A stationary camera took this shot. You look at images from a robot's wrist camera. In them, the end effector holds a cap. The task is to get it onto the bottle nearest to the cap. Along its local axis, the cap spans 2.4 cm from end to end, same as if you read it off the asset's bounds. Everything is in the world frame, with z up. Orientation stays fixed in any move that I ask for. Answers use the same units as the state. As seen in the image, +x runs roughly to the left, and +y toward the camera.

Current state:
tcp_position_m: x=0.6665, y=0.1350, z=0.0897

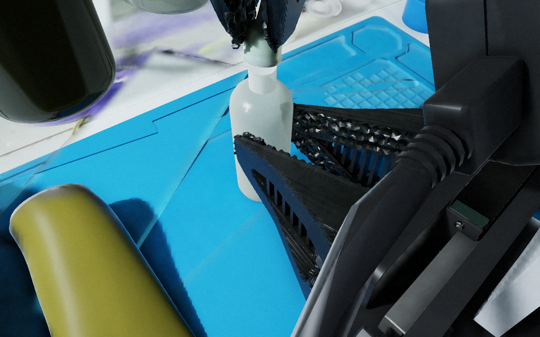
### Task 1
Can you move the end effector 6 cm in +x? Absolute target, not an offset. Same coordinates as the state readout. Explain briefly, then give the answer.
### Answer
Now at x=0.6665, y=0.1350, z=0.0897
Move by x=0.0600, y=0.0000, z=0.0000
x: 0.6665 + 0.0600 = 0.7265
y: 0.1350 + 0.0000 = 0.1350
z: 0.0897 + 0.0000 = 0.0897
So: x=0.7265, y=0.1350, z=0.0897
